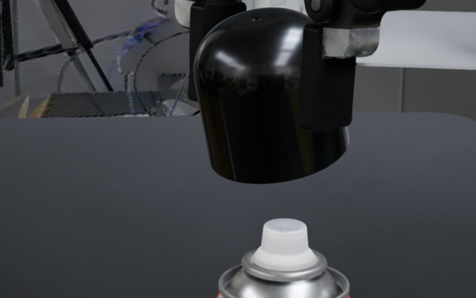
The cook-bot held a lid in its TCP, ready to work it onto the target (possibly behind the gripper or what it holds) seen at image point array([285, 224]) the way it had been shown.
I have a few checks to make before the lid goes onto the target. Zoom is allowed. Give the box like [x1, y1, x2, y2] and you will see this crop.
[130, 8, 420, 298]
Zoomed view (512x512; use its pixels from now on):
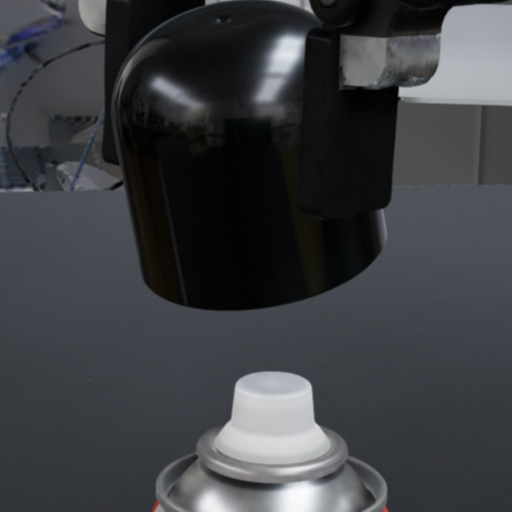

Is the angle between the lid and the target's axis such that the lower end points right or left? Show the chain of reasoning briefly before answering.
Lower end at (263, 250)
50 mm back along its center line: (224, 31)
If it were straight, that would be at (267, 15)
The difference has a component of 42.3 px left
At about 4.9 px/mm, that's 42.3 / 4.9 = 8.6 mm
Its back end leans asin(8.6 / 50) = 10° that way, so its lower end points right
Answer: Right

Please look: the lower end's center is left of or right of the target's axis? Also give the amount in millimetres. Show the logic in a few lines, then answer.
Lower end at (263, 250), target at (273, 382)
Gap along the axis ≈ 28.4 mm
Pushed straight on, it lands at (260, 377)
Its miss has a component of 13.0 px left
Scale that way ≈ 4.65 px/mm
Offset = 13.0 / 4.65 = 2.8 mm
Answer: Left, 2.8 mm

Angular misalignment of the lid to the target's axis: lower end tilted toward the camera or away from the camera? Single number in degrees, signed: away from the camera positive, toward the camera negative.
11

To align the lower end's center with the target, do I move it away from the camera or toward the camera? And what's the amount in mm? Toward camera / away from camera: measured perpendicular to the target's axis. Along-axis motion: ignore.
Toward, 3.2 mm

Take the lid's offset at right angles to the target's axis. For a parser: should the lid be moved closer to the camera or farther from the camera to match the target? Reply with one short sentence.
It should be moved closer to the camera.
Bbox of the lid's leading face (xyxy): [141, 194, 386, 311]
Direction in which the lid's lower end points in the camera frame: [0.17, 0.88, 0.44]
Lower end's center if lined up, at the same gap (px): (276, 254)
